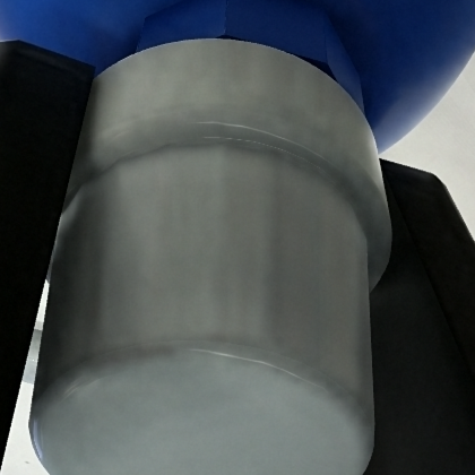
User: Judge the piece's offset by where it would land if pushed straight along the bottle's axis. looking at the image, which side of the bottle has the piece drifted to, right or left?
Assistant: left
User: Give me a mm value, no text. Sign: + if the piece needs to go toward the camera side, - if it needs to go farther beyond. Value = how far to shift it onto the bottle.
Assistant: 2
